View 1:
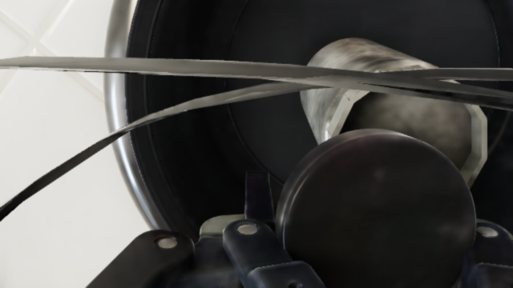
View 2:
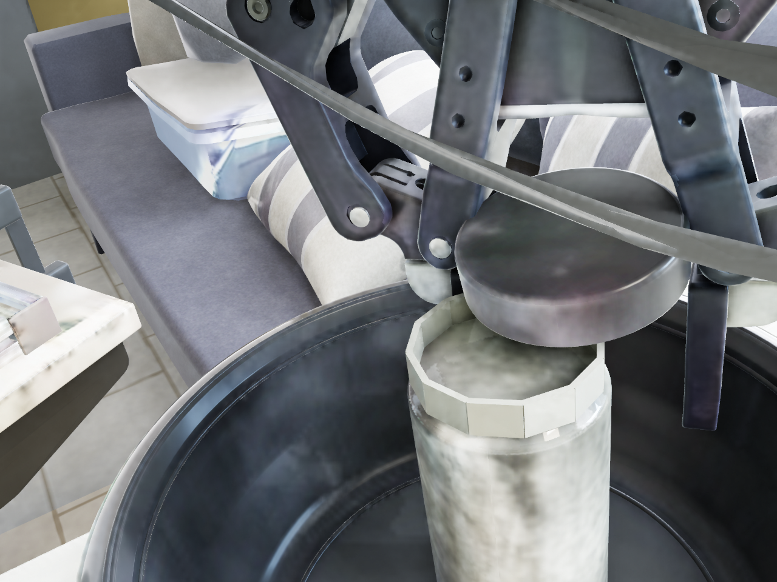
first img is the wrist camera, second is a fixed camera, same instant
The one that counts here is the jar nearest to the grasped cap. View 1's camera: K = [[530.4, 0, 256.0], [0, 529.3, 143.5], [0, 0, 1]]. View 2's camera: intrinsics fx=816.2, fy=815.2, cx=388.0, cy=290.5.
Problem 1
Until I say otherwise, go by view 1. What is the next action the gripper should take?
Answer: Tilt the grasped cap's rear end 5 degrees to the left and 7 degrees toward the bottom of the picture, pivoting on its leading end. Shift the grasped cap 11 mm to the right and 16 mm toward the top of the picture. Then guide it straight on.
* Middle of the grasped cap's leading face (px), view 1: [366, 219]
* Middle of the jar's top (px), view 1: [409, 147]
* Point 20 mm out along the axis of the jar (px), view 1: [435, 174]
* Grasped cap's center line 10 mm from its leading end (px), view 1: [380, 233]
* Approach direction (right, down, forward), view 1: [0.00, -0.27, 0.96]
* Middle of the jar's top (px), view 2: [504, 339]
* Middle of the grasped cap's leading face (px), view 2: [573, 271]
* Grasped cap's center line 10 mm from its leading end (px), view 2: [567, 231]
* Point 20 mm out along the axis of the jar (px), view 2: [498, 251]
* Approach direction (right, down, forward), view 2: [0.13, 0.83, 0.54]
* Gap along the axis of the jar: 6 mm
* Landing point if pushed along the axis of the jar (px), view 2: [573, 297]
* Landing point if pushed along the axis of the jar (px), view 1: [362, 209]
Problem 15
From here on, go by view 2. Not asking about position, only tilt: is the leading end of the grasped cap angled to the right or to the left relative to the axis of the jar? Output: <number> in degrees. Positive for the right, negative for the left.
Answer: +7
